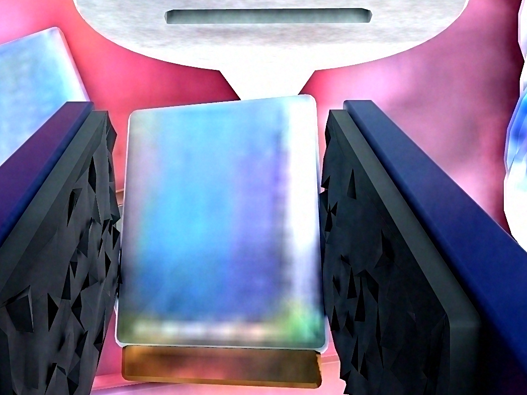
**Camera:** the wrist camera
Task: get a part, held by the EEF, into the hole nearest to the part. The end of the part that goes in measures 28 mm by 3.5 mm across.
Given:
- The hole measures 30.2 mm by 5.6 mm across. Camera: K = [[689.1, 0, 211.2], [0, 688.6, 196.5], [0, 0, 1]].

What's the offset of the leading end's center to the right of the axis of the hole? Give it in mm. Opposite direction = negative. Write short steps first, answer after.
Leading end at [222, 99], hole at [266, 16]
Gap along the axis ≈ 11.9 mm
Pushed straight in, it lands at [224, 21]
Its miss has a component of 42.5 px to the left
Scale that way ≈ 6.8 px/mm
Offset = 42.5 / 6.8 = 6.2 mm
So: -6.2
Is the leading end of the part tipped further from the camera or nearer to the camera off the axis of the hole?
further
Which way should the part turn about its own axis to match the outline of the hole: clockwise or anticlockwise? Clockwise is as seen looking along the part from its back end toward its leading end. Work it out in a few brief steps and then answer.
Across its leading end, its midline runs from [132, 104] to [315, 94]
Matched to the hole, that would run from [131, 102] to [315, 96]
So it's rolled about 3° anticlockwise
So: clockwise
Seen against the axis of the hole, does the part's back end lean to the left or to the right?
right
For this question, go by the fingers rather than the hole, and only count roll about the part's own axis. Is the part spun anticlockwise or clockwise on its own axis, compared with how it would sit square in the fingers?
anticlockwise
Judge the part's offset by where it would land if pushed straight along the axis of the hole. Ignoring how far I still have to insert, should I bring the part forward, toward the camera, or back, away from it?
I should bring it forward.
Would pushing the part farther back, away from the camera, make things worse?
Yes
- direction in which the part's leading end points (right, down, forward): [0.01, -0.95, 0.31]
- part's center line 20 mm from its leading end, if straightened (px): [219, 235]
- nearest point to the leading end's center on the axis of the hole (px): [265, 96]
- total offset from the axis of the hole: 6.6 mm
